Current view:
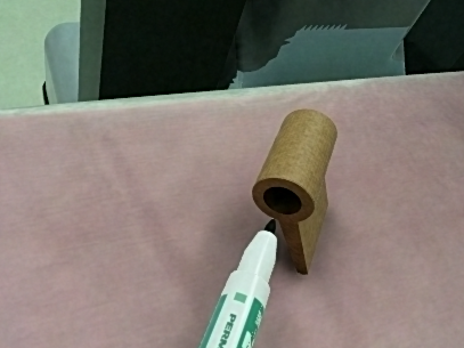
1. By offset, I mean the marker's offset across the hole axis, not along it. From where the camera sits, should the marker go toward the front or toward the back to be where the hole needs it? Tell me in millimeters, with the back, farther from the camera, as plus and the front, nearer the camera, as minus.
-3.0 mm
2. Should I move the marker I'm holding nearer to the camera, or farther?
I should move it nearer.
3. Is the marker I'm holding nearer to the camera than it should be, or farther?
It's farther than it should be.
